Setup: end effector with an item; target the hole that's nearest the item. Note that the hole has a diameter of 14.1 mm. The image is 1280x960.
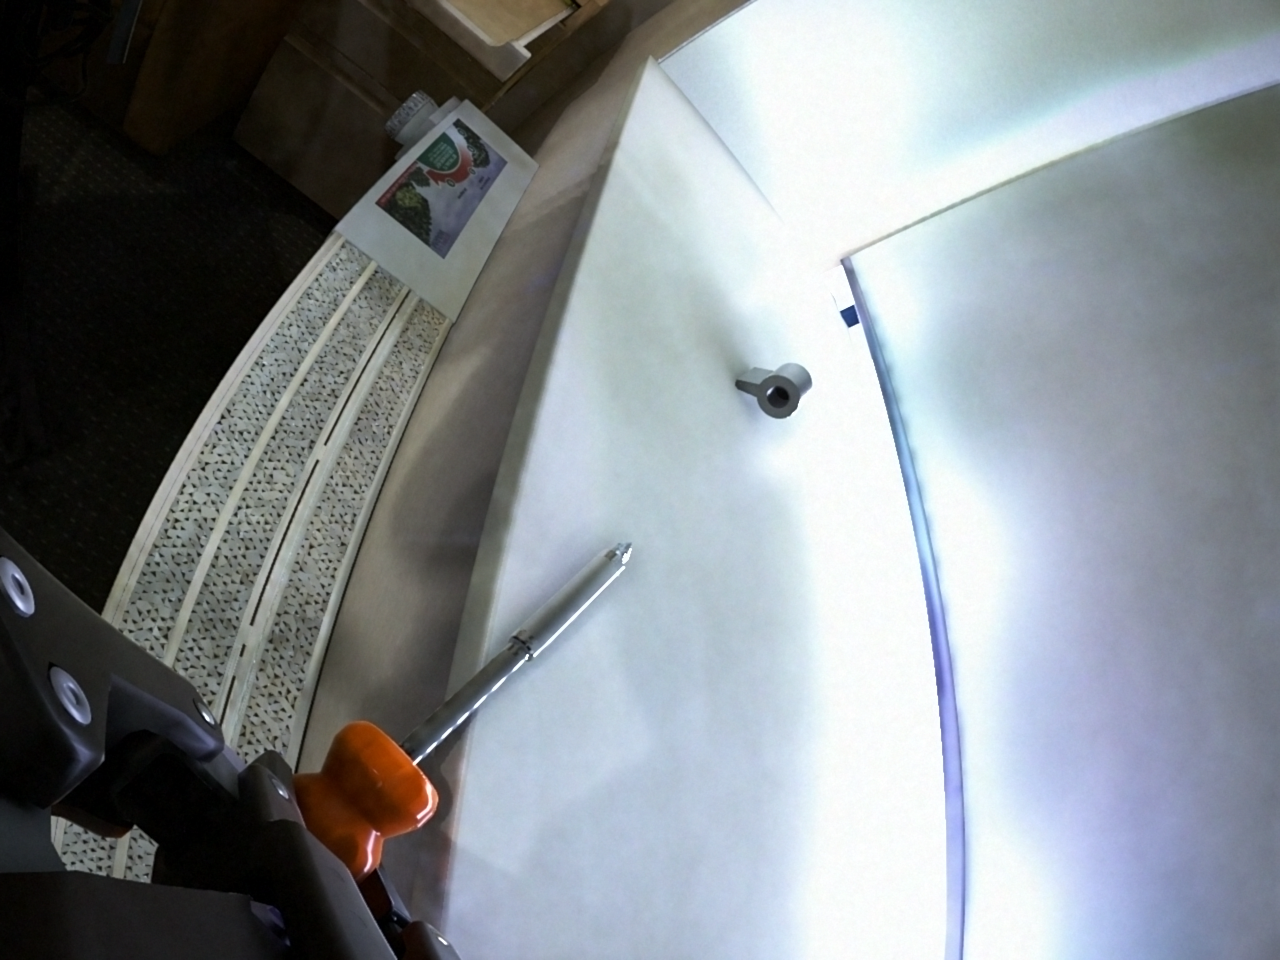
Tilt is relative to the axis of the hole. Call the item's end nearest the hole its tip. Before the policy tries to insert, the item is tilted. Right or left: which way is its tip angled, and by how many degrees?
Right, 4 degrees
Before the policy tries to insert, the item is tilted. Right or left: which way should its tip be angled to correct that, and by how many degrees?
Left, 4 degrees
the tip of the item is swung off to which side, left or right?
right
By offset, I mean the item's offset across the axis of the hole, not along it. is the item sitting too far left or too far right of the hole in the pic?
too far left
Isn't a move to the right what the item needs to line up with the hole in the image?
Yes
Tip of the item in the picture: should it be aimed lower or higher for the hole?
lower
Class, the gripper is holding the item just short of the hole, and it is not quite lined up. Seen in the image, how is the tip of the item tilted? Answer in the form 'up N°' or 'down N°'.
up 5°
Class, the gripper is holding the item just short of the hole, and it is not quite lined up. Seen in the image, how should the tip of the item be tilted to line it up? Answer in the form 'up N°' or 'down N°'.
down 5°
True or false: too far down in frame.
True
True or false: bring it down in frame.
False
